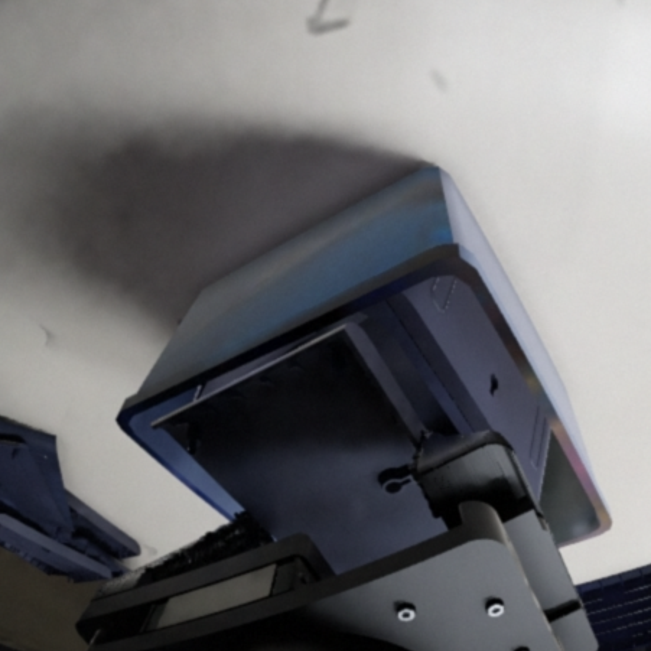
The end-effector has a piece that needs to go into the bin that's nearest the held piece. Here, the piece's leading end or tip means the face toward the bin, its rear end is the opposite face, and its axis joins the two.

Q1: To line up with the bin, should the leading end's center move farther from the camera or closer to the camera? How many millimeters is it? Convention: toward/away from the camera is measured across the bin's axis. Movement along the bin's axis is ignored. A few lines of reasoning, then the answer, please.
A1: Leading end at (348, 491), bin at (381, 488)
Gap along the axis ≈ 15.4 mm
Pushed straight in, it lands at (352, 459)
Its miss has a component of 26.5 px closer to the camera
Scale that way ≈ 1.48 px/mm
Offset = 26.5 / 1.48 = 17.9 mm
So: 17.9 mm farther
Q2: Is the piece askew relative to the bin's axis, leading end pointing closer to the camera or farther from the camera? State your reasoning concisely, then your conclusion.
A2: Leading end at (348, 491)
10 mm back along its center line: (351, 511)
If it were straight, that would be at (345, 513)
The difference has a component of 2.0 px closer to the camera
At about 1.48 px/mm, that's 2.0 / 1.48 = 1.4 mm
Its rear end leans asin(1.4 / 10) = 8° that way, so its leading end points farther from the camera
So: Farther
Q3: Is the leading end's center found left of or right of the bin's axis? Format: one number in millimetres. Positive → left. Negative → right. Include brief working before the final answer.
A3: Leading end at (348, 491), bin at (381, 488)
Gap along the axis ≈ 15.4 mm
Pushed straight in, it lands at (352, 459)
Its miss has a component of 31.4 px left
Scale that way ≈ 2.52 px/mm
Offset = 31.4 / 2.52 = 12.5 mm
So: +12.5
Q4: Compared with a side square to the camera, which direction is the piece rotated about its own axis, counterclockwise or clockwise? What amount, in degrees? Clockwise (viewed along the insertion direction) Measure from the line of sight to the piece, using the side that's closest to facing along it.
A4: 22 degrees counterclockwise
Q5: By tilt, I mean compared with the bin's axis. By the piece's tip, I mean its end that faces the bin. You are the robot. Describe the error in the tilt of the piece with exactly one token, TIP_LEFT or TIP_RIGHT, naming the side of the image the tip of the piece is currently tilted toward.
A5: TIP_LEFT
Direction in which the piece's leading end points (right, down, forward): [-0.11, -0.47, 0.87]
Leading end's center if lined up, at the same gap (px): (378, 519)
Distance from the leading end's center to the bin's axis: 21.8 mm
